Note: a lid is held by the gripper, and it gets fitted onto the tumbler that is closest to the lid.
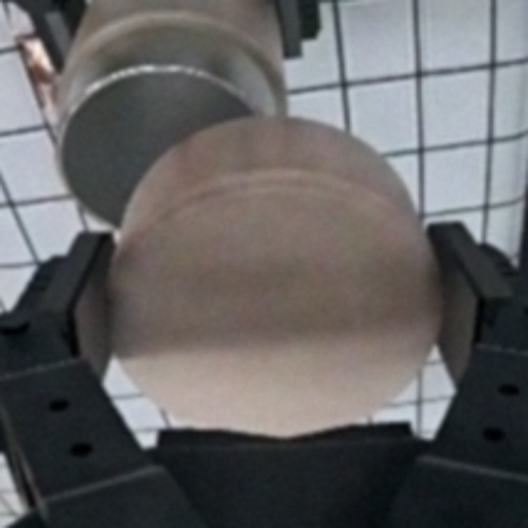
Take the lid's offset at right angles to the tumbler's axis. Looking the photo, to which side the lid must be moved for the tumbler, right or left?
Left

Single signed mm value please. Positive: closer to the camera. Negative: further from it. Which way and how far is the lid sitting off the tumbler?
2.4

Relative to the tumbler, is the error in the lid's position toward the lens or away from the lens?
Toward the lens

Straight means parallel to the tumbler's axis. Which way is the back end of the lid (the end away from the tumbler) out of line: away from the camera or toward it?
Toward it

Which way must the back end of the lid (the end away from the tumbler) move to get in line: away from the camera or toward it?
Away from the camera

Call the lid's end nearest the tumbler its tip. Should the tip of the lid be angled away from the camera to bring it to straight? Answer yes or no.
no
